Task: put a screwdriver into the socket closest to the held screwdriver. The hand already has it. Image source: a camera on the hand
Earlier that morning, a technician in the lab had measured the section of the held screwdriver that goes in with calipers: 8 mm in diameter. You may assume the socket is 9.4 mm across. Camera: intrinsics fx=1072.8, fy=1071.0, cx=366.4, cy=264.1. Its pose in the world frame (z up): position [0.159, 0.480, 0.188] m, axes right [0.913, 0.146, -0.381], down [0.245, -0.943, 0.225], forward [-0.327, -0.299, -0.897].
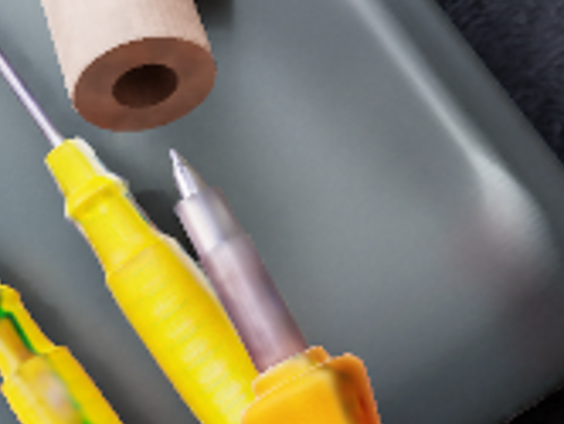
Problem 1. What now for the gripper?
Tilt the screwdriver's tail end 9° left and 16° to the near side, pivoting on its leading end. Shift the screwdriver 0.7 mm left and 5.8 mm to the near side. Then push it straight in.
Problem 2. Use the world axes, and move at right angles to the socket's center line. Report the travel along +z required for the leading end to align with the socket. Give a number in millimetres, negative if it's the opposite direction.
4.5
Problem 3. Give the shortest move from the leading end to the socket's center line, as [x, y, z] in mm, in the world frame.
[0.5, 3.7, 4.5]
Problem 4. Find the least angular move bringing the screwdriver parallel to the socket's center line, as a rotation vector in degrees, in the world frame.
[-13, -13, 2]
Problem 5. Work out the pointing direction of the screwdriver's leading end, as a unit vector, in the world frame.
[-0.70, 0.71, -0.13]
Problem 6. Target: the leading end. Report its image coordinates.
(172, 150)
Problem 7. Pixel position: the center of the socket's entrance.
(145, 86)
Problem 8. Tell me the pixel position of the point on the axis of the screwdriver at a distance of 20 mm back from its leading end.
(237, 271)
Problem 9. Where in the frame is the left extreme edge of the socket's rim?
(113, 96)
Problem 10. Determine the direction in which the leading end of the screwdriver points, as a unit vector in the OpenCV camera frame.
[-0.48, -0.87, 0.14]
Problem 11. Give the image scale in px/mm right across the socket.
7.2
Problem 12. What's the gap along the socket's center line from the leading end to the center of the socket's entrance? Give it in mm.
7.7 mm
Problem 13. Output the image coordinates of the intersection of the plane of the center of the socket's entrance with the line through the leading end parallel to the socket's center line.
(158, 108)
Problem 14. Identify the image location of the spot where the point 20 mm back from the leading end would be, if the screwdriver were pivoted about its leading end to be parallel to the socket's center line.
(211, 268)
